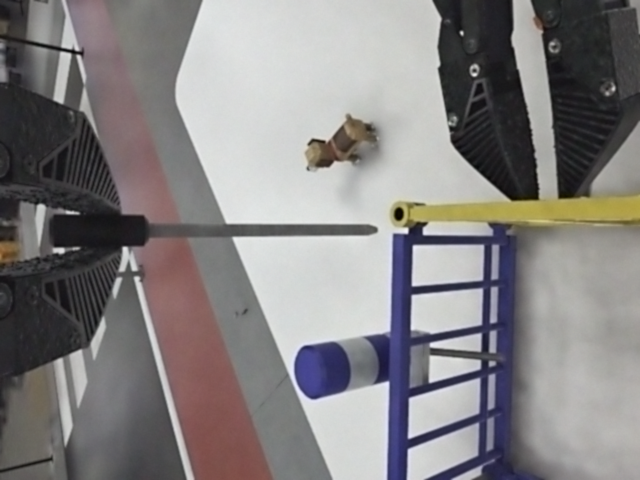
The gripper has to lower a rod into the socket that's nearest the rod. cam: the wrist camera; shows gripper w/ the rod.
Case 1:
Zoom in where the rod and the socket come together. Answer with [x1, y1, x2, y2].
[330, 170, 440, 280]
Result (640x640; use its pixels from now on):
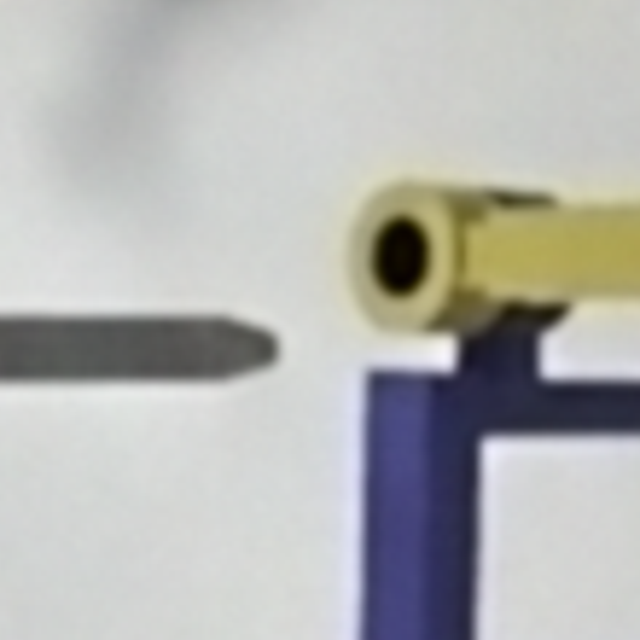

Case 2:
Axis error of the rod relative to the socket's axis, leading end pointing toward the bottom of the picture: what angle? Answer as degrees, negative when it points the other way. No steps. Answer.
-1

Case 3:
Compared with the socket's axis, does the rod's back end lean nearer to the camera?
No

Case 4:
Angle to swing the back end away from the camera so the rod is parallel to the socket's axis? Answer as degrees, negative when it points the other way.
-11

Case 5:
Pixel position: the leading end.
x=270, y=348

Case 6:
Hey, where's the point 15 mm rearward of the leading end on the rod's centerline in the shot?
x=120, y=349

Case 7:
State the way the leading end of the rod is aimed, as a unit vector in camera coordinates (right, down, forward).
[0.90, -0.01, 0.44]

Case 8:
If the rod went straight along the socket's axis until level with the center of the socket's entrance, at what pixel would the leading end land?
x=397, y=351

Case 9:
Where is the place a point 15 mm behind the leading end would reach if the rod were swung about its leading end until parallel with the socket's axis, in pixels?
x=141, y=346

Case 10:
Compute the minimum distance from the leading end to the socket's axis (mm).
8.5
